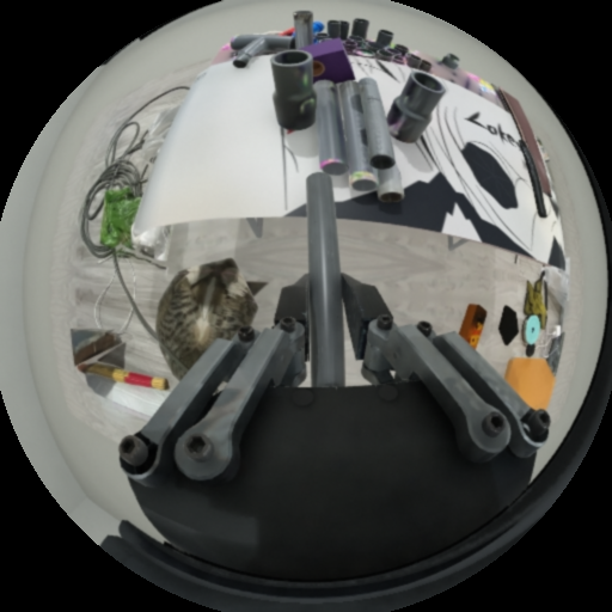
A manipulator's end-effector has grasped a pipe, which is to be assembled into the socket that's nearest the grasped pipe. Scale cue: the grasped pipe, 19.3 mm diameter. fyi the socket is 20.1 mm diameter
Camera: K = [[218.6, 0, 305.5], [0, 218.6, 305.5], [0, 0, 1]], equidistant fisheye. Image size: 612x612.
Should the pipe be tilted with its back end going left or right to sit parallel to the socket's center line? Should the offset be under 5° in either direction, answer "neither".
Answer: neither

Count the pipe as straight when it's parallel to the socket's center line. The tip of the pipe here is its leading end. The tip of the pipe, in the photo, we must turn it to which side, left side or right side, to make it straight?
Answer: right

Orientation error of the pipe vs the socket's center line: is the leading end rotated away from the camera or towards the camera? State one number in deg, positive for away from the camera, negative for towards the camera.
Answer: +14.2

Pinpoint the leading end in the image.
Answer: (318, 180)

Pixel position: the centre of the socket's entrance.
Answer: (313, 68)

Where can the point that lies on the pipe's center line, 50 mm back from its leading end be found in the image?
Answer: (322, 237)

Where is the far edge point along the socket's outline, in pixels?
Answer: (313, 75)

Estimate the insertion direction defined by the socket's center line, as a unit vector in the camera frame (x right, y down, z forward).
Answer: [-0.01, -1.00, -0.06]

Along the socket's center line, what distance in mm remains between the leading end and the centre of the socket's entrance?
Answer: Unclear at this size: probably 138 to 167 mm. A closer look would settle it.

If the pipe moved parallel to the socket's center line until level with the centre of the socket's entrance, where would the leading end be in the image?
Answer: (313, 69)
